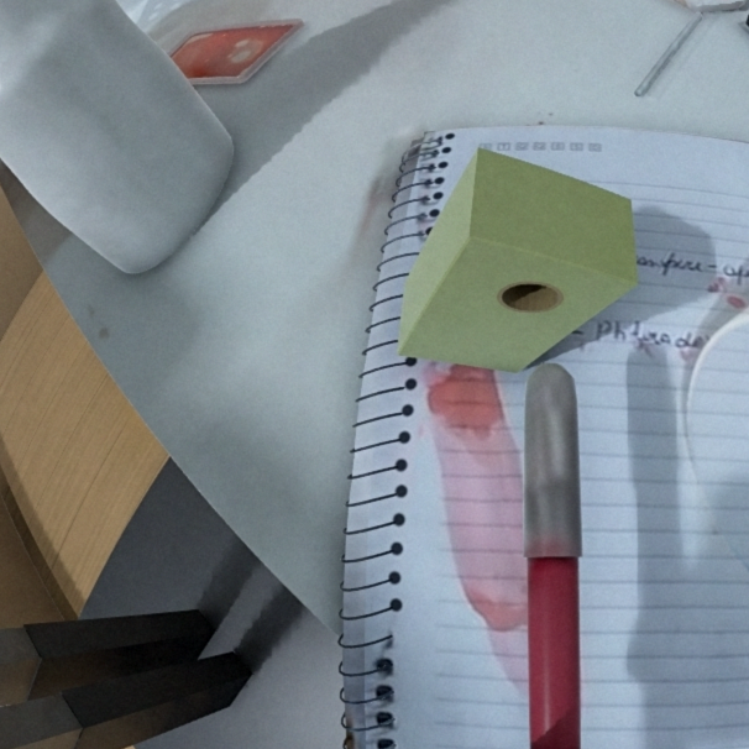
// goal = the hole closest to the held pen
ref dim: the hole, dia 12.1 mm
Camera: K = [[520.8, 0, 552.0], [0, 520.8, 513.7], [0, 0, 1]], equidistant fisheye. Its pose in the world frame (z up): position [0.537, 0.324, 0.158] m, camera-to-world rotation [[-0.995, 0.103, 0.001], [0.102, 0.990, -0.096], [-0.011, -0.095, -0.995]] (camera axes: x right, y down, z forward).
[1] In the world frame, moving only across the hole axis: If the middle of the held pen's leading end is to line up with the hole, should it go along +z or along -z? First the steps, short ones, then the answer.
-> Move right ≈ -4.4 mm, along [-0.99, 0.10, -0.04]
Move farther from the camera ≈ -5.2 mm, along [0.04, 0.00, -1.00]
z: -4.4 × -0.04 + -5.2 × -1.0 = 5.4 mm
So: +z
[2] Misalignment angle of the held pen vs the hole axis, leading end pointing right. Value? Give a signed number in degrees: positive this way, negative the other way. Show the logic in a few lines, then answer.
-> Leading end at [550, 366]
50 mm back along its center line: [553, 605]
If it were straight, that would be at [549, 604]
The difference has a component of 3.5 px right
At about 5.02 px/mm, that's 3.5 / 5.02 = 0.7 mm
Its back end leans asin(0.7 / 50) = 1° that way, so its leading end points left
So: -1
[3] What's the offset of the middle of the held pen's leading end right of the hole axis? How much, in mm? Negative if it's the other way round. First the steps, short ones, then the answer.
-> Leading end at [550, 366], hole at [530, 297]
Gap along the axis ≈ 13.9 mm
Pushed straight in, it lands at [550, 309]
Its miss has a component of 20.4 px right
Scale that way ≈ 4.6 px/mm
Offset = 20.4 / 4.6 = 4.4 mm
So: 4.4
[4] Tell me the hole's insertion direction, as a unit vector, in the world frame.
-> [-0.10, -0.99, 0.00]
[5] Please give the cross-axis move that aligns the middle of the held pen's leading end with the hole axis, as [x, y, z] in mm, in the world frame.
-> [4.2, -0.4, 5.3]
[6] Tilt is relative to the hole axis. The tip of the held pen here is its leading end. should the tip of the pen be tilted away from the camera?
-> no
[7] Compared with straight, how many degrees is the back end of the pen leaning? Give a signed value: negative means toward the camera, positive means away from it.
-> -2°
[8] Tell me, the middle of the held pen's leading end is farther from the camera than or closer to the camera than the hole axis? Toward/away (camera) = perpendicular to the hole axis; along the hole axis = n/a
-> farther
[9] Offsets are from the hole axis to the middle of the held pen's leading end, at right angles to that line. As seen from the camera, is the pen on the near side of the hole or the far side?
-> far
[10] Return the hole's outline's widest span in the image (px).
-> 57 px
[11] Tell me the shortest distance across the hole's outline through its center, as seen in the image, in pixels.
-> 27 px
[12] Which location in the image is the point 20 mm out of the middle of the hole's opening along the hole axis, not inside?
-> [528, 384]
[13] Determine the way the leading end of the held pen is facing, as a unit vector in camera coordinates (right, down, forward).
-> [-0.01, -0.99, 0.13]
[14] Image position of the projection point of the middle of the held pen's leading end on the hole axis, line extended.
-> [529, 356]
